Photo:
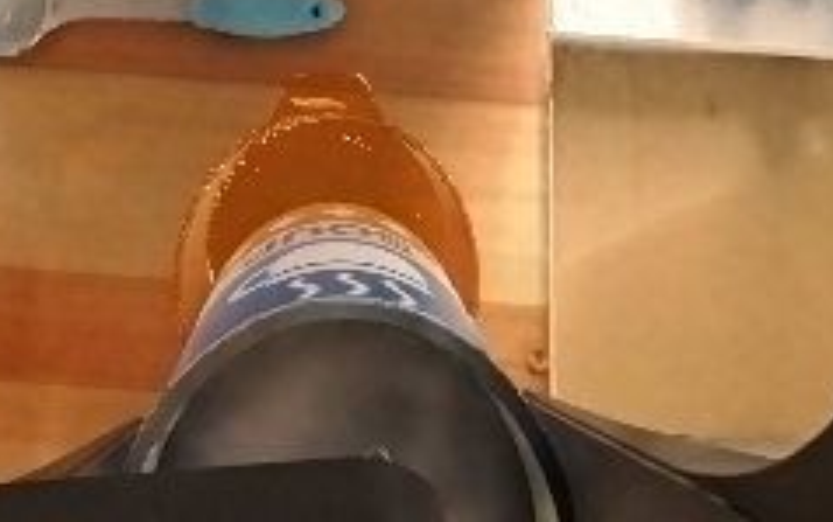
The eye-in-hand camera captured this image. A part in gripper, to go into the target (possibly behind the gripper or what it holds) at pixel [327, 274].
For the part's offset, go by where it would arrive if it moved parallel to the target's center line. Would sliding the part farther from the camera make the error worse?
Yes
